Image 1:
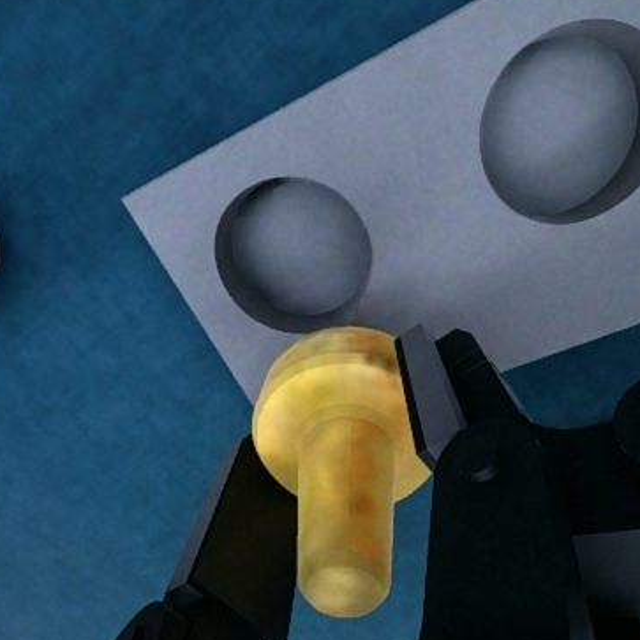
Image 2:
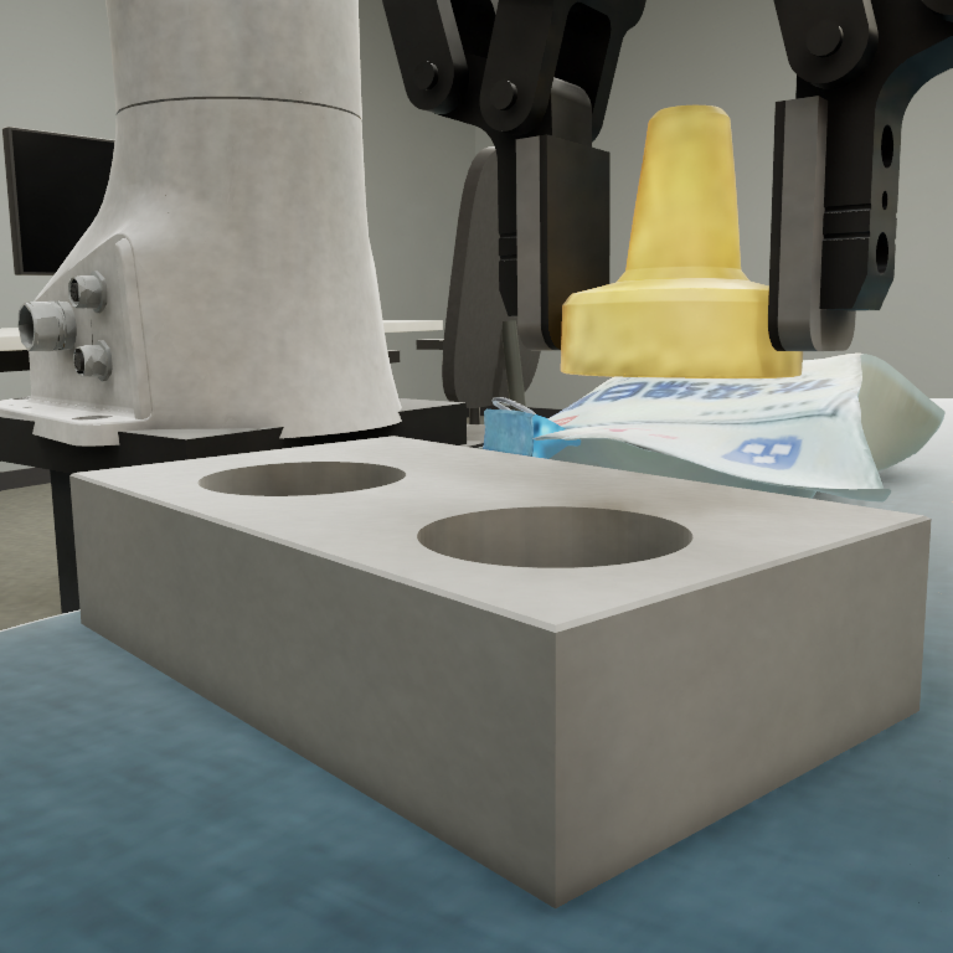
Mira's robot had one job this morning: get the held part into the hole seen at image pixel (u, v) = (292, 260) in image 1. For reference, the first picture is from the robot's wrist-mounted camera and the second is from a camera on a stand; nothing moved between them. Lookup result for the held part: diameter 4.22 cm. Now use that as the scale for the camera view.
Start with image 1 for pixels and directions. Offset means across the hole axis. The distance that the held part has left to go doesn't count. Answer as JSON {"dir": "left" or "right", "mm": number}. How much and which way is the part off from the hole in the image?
{"dir": "right", "mm": 24.8}
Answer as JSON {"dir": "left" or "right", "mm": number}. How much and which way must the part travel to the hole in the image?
{"dir": "left", "mm": 24.8}
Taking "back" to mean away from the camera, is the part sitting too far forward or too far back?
too far back
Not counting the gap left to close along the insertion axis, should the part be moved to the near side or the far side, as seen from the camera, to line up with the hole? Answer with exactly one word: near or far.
near
